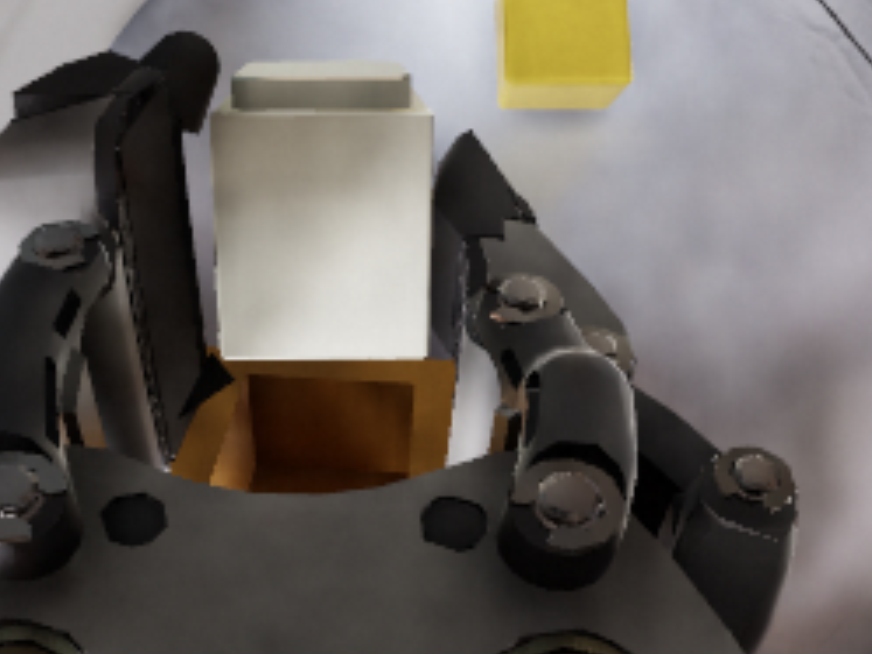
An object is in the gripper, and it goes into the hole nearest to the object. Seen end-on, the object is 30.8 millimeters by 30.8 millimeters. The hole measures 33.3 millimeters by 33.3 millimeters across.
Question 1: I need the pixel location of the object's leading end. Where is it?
(325, 321)
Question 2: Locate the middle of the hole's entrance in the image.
(318, 435)
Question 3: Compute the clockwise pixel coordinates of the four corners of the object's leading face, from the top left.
(240, 289), (411, 288), (429, 358), (219, 359)
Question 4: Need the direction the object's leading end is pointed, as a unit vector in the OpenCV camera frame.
[0.00, 0.98, 0.20]
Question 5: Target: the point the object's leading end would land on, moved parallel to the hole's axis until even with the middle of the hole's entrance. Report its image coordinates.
(329, 436)
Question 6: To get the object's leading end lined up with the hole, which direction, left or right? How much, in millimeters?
Left, 2.1 mm
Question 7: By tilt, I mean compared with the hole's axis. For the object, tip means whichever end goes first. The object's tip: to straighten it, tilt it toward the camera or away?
Away, by 13°.
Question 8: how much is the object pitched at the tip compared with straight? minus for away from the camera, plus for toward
+13°
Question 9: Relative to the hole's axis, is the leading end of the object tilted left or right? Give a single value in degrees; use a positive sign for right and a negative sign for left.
-1
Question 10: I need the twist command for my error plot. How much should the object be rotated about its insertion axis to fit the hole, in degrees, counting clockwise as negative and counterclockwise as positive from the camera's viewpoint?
-7°
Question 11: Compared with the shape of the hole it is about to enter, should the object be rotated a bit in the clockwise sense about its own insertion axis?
Yes
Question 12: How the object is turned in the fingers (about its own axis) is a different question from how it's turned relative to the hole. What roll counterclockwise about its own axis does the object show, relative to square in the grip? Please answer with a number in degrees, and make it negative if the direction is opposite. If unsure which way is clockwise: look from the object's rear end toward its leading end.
0
